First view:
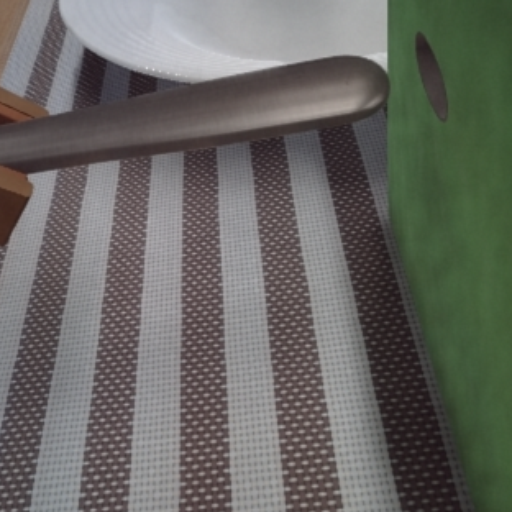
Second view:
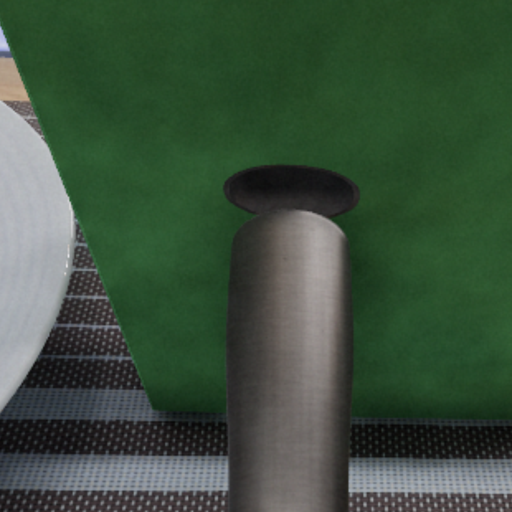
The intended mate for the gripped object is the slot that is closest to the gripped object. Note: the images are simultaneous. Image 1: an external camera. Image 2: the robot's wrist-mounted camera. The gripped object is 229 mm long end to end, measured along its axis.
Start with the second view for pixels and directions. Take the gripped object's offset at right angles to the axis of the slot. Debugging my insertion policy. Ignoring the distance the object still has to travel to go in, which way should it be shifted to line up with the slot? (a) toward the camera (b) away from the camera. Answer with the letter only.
b
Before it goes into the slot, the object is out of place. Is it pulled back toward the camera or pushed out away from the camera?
Pulled back
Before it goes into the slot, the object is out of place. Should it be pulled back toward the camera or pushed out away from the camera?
Pushed out
